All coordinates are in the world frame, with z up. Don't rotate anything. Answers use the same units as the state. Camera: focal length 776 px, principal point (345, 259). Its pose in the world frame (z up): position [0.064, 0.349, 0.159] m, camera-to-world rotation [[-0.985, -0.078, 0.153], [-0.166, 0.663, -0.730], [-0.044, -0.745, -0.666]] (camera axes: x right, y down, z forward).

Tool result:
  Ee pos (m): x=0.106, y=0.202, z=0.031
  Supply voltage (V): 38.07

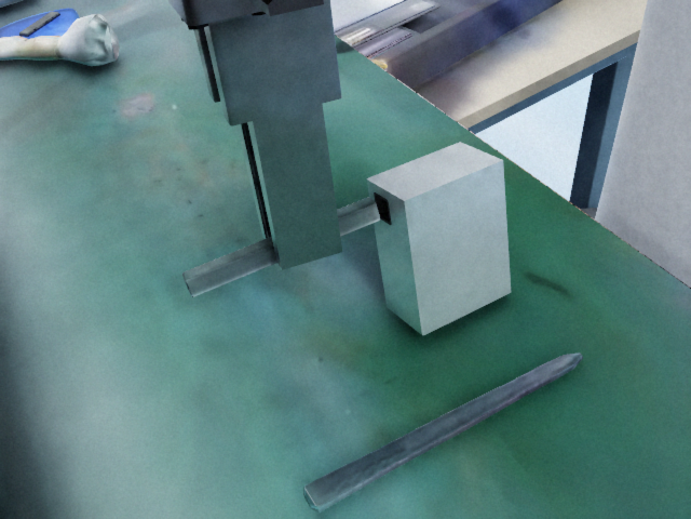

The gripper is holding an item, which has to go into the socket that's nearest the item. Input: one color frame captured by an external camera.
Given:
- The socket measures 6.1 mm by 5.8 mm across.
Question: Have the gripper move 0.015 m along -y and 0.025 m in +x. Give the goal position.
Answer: x=0.131, y=0.187, z=0.031
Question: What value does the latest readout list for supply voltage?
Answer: 38.07 V
